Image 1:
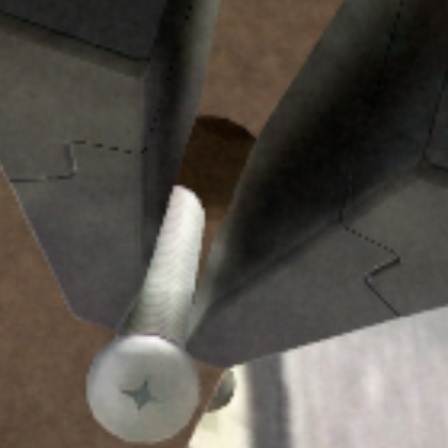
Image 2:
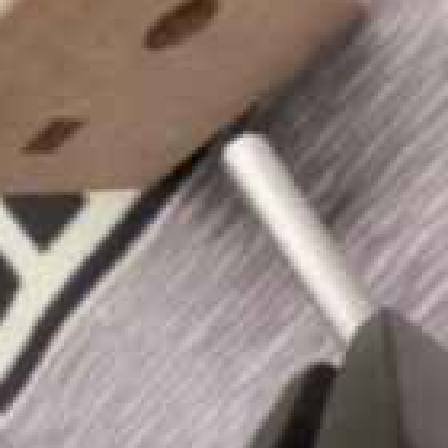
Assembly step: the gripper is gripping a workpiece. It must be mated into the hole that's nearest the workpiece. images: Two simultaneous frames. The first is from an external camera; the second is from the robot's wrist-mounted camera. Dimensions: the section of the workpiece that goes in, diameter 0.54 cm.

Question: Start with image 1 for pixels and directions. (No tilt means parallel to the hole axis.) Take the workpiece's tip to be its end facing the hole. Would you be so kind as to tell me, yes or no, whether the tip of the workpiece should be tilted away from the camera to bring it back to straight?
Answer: No

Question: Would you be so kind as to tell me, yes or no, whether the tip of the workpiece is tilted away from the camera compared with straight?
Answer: Yes

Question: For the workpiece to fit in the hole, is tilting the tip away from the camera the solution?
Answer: No

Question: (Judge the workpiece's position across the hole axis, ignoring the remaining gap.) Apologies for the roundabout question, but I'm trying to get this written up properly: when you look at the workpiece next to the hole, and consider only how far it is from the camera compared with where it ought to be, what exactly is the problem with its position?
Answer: It's too close to the camera

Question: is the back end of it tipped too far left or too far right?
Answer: right

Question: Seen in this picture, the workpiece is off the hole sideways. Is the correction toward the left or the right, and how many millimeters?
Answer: Toward the right, 2 mm

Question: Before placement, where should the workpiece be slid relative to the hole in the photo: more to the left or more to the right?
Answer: It should be slid more to the right.
